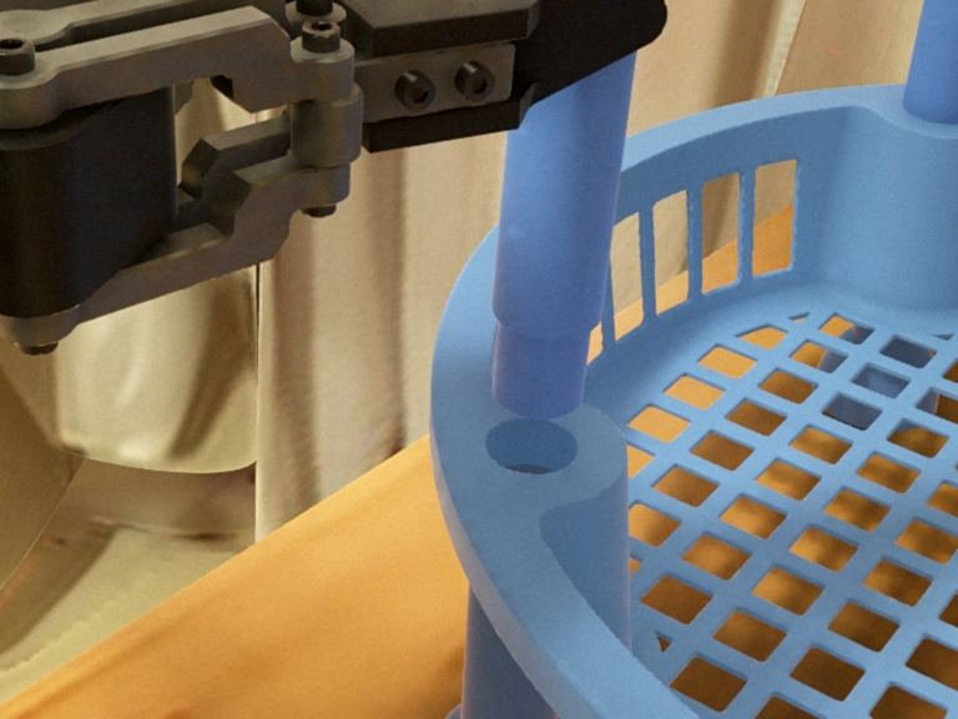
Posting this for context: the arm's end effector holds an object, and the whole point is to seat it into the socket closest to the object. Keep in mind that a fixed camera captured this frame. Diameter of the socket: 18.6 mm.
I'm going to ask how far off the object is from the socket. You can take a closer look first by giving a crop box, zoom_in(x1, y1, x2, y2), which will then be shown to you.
zoom_in(210, 80, 740, 610)
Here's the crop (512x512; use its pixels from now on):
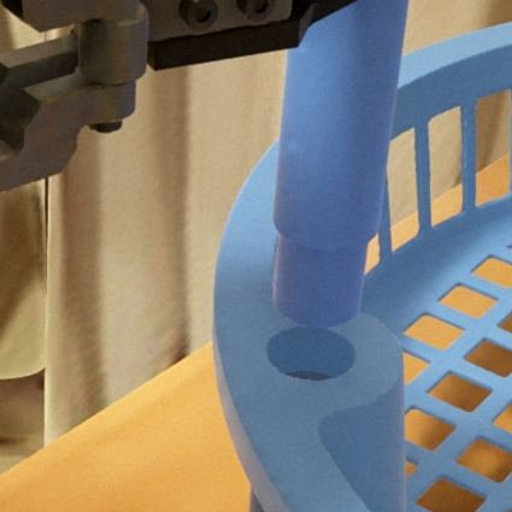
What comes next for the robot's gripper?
It's lined up and straight, so guide it straight in.
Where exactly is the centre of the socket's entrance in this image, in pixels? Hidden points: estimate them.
(311, 352)
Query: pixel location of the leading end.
(316, 305)
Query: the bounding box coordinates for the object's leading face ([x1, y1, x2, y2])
[272, 281, 359, 331]
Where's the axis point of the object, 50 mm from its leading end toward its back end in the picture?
(340, 86)
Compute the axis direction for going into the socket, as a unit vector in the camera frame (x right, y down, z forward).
[-0.05, 0.83, 0.55]
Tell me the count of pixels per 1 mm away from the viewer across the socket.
2.9
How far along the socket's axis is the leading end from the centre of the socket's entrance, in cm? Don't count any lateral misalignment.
1.22 cm
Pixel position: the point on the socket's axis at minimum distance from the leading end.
(314, 304)
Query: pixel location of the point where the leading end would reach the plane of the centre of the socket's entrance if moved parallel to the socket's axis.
(312, 353)
